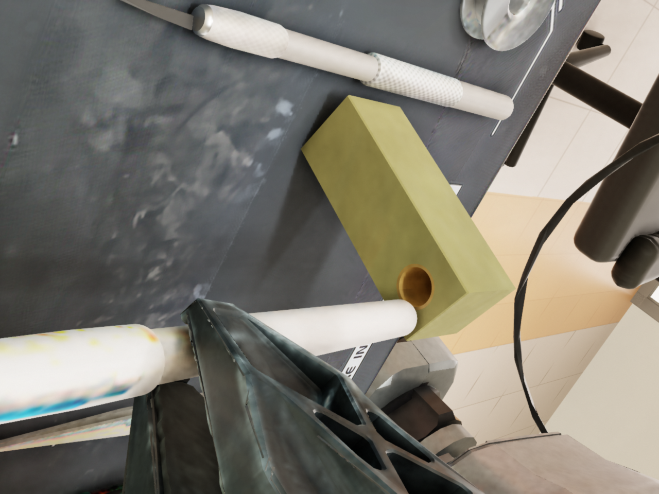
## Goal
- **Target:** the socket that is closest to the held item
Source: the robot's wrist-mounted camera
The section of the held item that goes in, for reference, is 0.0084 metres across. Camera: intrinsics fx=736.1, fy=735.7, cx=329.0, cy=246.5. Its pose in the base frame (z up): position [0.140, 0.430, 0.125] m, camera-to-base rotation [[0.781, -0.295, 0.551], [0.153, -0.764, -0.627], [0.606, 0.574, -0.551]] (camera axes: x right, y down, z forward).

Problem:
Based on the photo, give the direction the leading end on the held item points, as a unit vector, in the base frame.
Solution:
[0.83, -0.52, -0.22]

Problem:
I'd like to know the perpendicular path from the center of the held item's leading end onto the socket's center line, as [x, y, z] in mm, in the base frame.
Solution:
[2.6, 6.8, -1.9]

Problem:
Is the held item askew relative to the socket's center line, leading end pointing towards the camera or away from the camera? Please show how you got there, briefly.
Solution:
Leading end at (399, 317)
50 mm back along its center line: (294, 334)
If it were straight, that would be at (228, 337)
The difference has a component of 56.5 px towards the camera
At about 3.94 px/mm, that's 56.5 / 3.94 = 14.3 mm
Its back end leans asin(14.3 / 50) = 17° that way, so its leading end points away from the camera
=> away

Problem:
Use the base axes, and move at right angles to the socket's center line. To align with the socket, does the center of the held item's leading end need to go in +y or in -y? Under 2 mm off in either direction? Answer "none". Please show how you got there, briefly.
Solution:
Move down in the image ≈ -6.6 mm, along [-0.27, -0.69, 0.67]
Move away from the camera ≈ -3.5 mm, along [-0.24, -0.63, -0.74]
y: -6.6 × -0.69 + -3.5 × -0.63 = 6.8 mm
=> +y

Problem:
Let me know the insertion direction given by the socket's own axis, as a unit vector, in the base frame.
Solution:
[0.93, -0.36, 0.00]

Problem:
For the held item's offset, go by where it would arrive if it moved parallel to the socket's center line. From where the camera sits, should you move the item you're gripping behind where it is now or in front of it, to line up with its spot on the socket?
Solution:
In front

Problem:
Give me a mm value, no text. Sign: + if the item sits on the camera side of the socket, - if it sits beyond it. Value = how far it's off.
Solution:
-3.5
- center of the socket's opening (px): (415, 286)
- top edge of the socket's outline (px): (413, 266)
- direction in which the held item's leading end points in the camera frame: [0.43, 0.03, 0.90]
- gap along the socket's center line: 2.2 mm
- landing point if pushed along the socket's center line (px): (405, 317)
